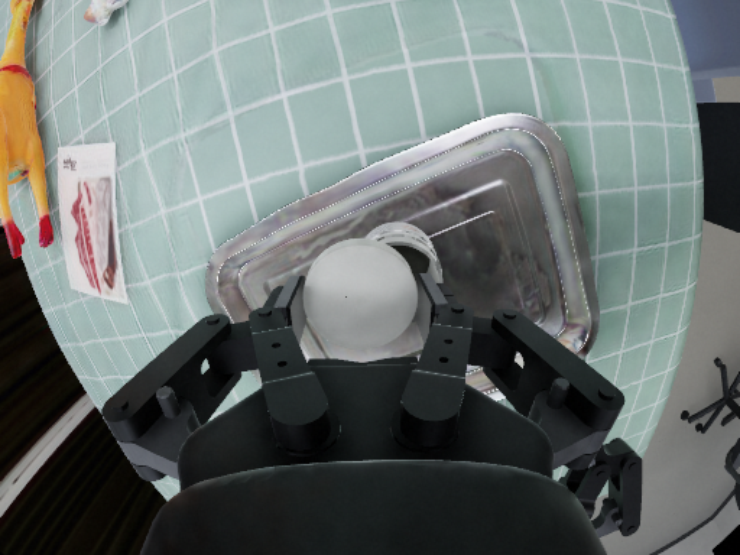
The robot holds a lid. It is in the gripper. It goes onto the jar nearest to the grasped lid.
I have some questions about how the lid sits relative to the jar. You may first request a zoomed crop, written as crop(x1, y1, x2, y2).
crop(200, 160, 510, 470)
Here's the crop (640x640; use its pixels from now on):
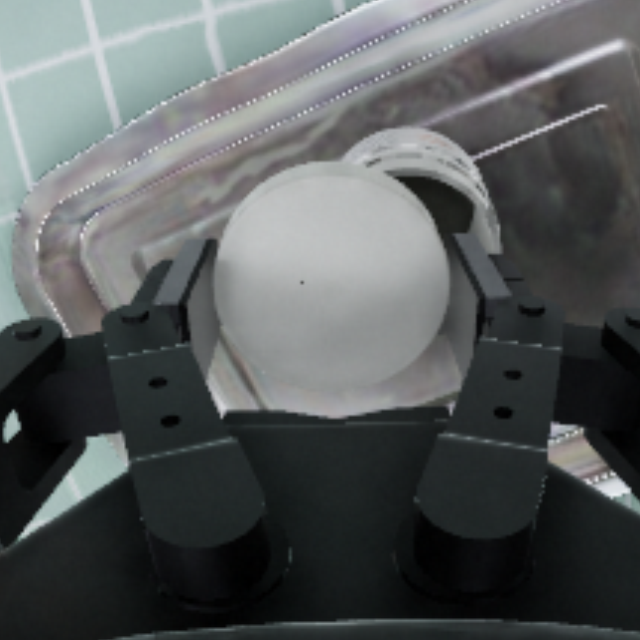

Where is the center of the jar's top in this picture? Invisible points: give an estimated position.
[409, 258]

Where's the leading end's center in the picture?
[331, 271]

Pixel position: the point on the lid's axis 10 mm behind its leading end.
[331, 289]

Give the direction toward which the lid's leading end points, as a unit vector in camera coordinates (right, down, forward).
[-0.03, -0.36, 0.93]

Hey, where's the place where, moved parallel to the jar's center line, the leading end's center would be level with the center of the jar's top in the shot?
[334, 256]

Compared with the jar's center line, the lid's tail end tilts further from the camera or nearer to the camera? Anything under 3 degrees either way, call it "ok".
ok

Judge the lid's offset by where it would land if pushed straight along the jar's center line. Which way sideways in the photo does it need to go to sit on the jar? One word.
right
